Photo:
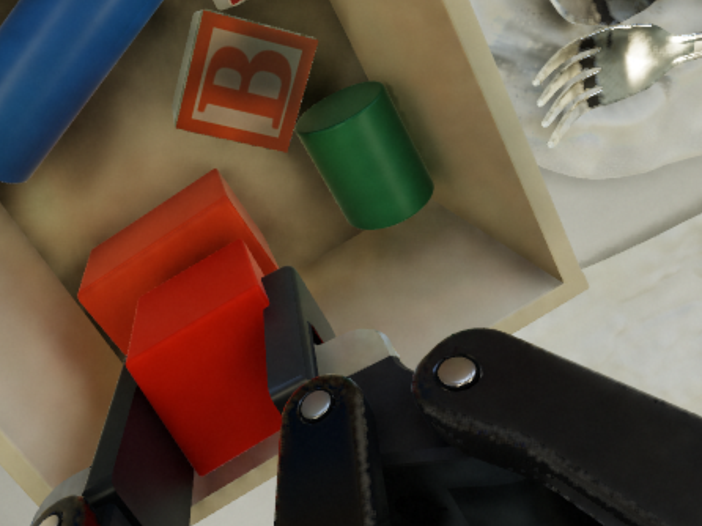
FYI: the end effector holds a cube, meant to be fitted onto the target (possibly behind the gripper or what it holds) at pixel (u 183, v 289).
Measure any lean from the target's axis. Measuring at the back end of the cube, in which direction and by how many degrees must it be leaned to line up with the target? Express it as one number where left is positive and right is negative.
-2°
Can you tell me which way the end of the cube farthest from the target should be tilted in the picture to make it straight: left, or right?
Right
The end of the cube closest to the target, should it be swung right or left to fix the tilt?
It should be swung left.
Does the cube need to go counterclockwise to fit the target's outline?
Yes
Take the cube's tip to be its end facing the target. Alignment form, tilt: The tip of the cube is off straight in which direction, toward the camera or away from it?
The tip is off straight by 6° away from the camera.
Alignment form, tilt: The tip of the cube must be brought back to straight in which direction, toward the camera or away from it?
The tip must be brought back 6° toward the camera.
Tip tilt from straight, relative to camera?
6° away from the camera.
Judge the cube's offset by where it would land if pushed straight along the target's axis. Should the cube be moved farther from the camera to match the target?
No
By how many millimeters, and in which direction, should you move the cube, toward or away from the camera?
3.3 mm toward the camera
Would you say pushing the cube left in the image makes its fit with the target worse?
No
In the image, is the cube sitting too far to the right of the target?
Yes
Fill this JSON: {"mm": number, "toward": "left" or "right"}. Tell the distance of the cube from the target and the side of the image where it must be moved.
{"mm": 8.0, "toward": "left"}
